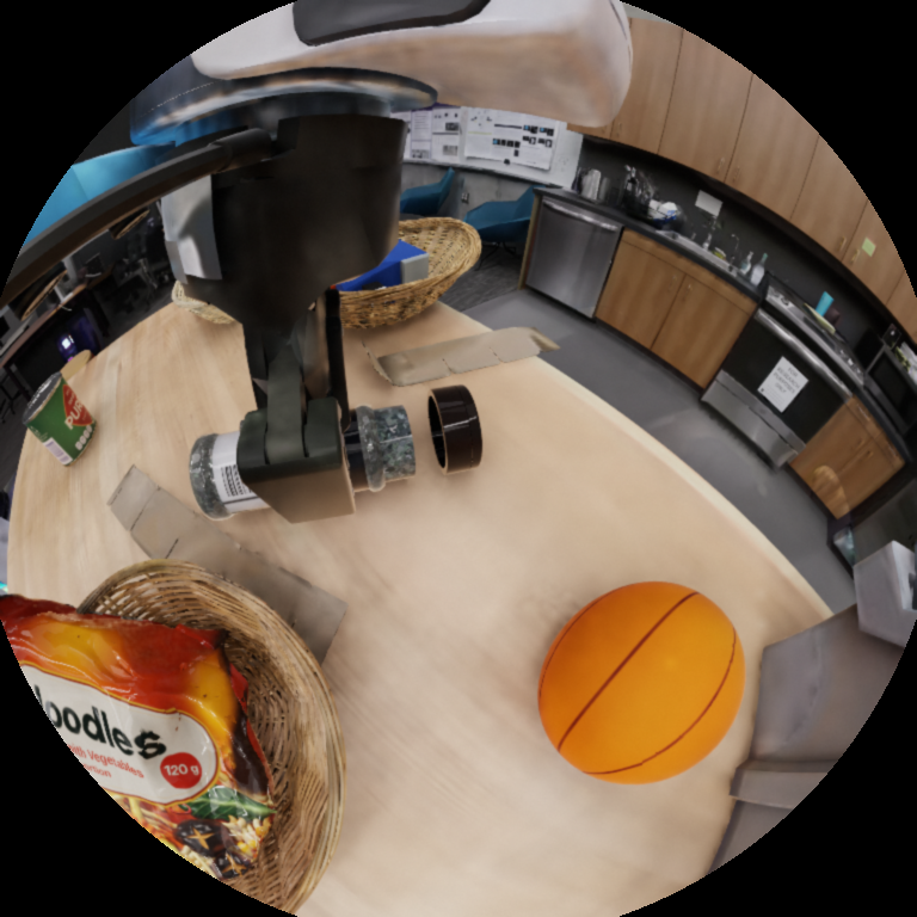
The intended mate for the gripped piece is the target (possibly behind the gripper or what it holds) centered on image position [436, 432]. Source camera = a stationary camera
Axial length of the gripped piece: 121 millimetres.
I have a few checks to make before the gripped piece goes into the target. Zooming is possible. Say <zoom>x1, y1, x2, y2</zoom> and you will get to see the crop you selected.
<zoom>170, 270, 490, 590</zoom>
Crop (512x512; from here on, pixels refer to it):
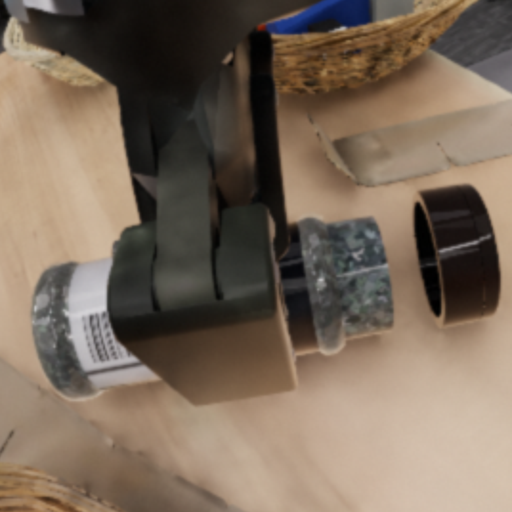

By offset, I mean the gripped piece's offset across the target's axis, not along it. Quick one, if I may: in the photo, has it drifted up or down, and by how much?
Down, 2 mm

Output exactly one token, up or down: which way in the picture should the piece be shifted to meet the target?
up

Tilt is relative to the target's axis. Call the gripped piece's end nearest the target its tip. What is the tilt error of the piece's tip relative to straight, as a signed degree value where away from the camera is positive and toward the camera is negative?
+5°

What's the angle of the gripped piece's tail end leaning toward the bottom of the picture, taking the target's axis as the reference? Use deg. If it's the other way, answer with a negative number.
-1

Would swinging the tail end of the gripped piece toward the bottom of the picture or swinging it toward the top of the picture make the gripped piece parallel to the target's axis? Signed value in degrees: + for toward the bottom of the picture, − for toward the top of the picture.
1

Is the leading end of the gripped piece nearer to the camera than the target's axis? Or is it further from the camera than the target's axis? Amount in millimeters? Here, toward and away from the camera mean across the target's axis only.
Unclear from this view: probably between 7 mm nearer and 12 mm further. I'd look again from closer, or from another side.

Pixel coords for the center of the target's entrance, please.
(426, 259)

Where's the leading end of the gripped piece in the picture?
(379, 273)

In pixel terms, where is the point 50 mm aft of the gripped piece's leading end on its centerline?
(239, 298)

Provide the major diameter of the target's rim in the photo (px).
118 px

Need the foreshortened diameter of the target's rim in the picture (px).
18 px

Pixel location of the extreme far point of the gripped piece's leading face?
(371, 274)

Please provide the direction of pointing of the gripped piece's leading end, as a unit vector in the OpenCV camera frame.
[0.94, -0.18, 0.29]

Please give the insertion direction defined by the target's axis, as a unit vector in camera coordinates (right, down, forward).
[0.96, -0.19, 0.20]

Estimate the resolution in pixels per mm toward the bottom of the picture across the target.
2.8

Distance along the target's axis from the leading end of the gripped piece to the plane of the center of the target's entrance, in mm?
17 mm

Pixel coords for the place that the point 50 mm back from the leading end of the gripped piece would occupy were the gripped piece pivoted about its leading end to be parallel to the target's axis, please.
(242, 301)

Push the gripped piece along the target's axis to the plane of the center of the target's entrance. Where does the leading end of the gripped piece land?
(427, 264)
